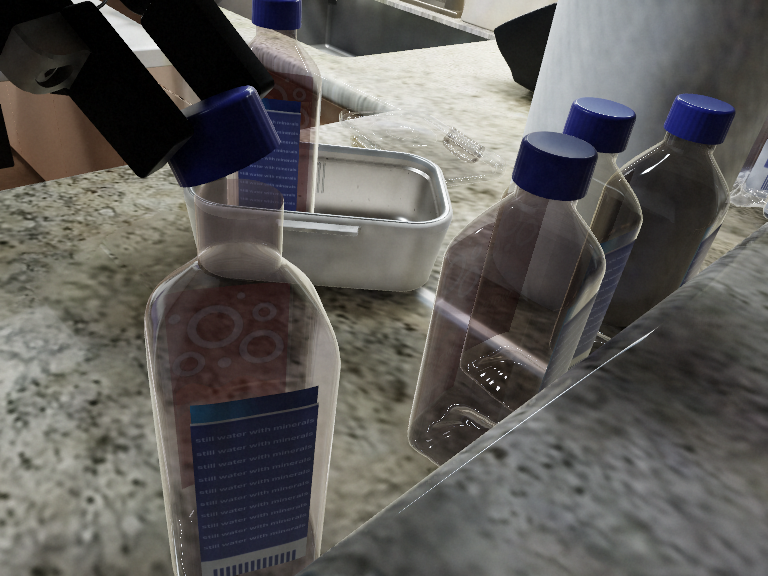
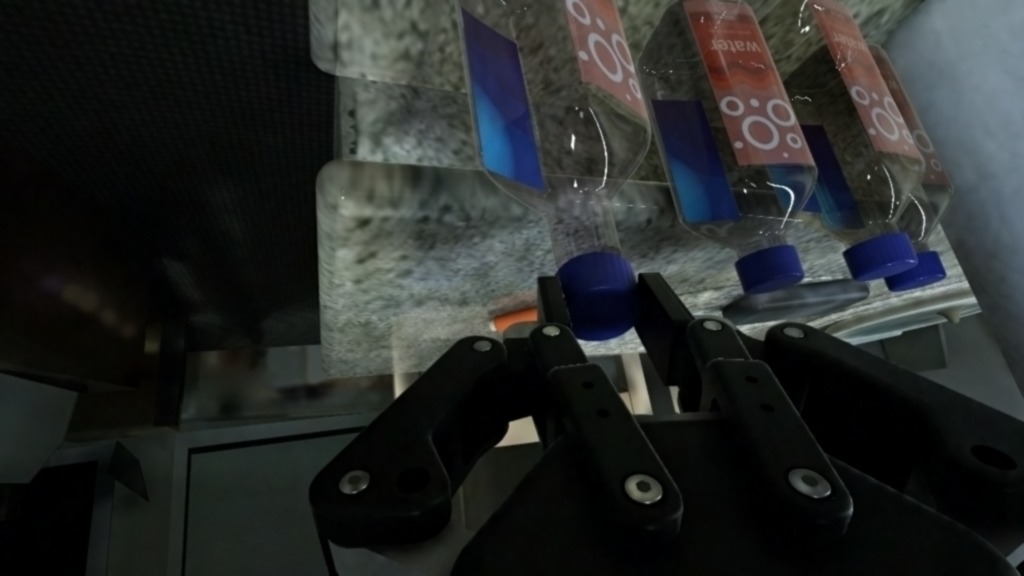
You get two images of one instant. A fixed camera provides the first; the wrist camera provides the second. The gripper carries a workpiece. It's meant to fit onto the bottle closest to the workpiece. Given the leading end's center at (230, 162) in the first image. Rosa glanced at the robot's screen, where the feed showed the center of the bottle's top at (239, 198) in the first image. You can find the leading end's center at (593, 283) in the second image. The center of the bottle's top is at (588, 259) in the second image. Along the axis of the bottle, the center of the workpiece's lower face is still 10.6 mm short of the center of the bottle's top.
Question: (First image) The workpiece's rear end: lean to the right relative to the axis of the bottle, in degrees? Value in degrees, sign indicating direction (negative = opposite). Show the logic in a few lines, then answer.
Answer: Leading end at (230, 162)
10 mm back along its center line: (213, 128)
If it were straight, that would be at (229, 128)
The difference has a component of 15.9 px to the left
At about 3.77 px/mm, that's 15.9 / 3.77 = 4.2 mm
Its rear end leans asin(4.2 / 10) = 25° that way, so its leading end points to the right
=> -25
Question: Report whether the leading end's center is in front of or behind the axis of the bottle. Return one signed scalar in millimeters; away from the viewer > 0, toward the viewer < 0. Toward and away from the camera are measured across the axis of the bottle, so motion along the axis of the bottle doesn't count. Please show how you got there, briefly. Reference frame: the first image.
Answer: The first image: leading end at (230, 162), bottle at (239, 198)
The second image: leading end at (593, 283), bottle at (588, 259)
Let g be the gap along the axis, d the offset away from the first image's camera, and s the offset to the right in the first image
s ≈ -2.4 mm
In the first image it looks 10.0 mm out along the axis: 0.89 g + 0.46 d = 10.0
In the second image it looks 0.0 mm across the axis (right is positive): 0.91 d + 0.42 s = 0.0
Solving: g = 10.7 mm, d = 1.1 mm
=> 1.1
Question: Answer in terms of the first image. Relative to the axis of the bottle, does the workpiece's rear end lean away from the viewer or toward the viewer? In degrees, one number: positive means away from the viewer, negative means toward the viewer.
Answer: 13
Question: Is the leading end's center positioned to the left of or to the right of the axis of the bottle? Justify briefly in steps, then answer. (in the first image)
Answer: Leading end at (230, 162), bottle at (239, 198)
Gap along the axis ≈ 10.6 mm
Pushed straight on, it lands at (230, 196)
Its miss has a component of 8.6 px to the left
Scale that way ≈ 3.52 px/mm
Offset = 8.6 / 3.52 = 2.4 mm
=> Left
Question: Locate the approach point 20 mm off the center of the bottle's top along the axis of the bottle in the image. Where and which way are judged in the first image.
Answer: (238, 132)
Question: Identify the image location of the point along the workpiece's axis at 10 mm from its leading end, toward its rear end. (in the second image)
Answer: (597, 302)
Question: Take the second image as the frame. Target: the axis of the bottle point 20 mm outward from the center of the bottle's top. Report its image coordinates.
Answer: (598, 308)
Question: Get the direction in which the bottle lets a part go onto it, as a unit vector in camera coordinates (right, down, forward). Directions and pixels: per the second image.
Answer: [-0.15, -0.94, 0.32]
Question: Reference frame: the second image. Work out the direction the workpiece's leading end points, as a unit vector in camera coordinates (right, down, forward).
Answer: [-0.03, -0.70, 0.72]
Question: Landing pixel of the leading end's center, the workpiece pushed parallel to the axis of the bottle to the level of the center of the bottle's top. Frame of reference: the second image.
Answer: (587, 257)
